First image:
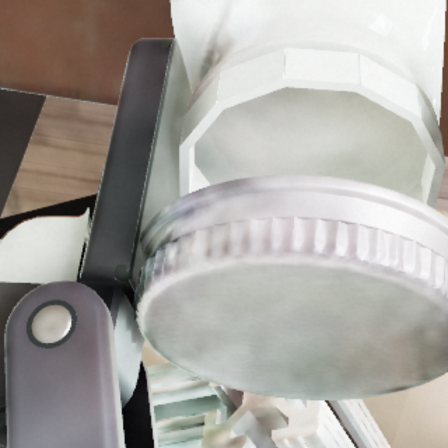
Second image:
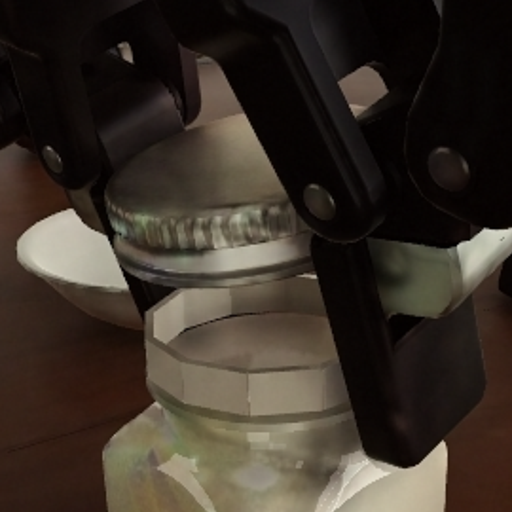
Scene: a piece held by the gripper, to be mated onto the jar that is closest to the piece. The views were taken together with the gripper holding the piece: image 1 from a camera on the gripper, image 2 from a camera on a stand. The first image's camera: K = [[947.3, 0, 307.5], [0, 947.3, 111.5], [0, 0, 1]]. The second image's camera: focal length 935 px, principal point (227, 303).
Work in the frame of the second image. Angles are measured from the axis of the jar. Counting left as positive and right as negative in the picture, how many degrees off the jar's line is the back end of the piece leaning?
9°

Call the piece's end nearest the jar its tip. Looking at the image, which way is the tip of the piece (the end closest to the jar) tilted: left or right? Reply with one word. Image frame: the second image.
right

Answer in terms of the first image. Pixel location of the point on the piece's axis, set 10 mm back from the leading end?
(303, 337)

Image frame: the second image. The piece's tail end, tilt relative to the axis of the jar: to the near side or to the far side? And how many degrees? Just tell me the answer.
near side, 6°

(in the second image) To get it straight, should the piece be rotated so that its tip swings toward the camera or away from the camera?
Toward the camera

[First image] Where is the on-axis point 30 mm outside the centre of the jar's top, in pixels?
(306, 360)

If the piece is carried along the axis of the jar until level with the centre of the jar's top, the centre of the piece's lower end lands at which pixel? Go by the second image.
(267, 315)

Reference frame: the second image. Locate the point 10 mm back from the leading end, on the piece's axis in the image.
(250, 152)

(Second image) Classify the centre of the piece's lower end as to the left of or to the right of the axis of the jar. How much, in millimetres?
left, 0.2 mm

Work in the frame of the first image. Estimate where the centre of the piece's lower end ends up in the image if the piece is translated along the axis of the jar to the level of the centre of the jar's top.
(309, 182)

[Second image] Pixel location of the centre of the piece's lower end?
(264, 217)

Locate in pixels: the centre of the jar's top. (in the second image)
(268, 315)

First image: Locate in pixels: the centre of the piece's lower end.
(307, 266)

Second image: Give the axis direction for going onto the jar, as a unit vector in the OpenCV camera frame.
[0.05, 0.92, 0.38]

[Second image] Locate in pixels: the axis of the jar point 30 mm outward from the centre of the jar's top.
(262, 117)

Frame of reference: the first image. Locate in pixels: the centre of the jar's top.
(310, 181)
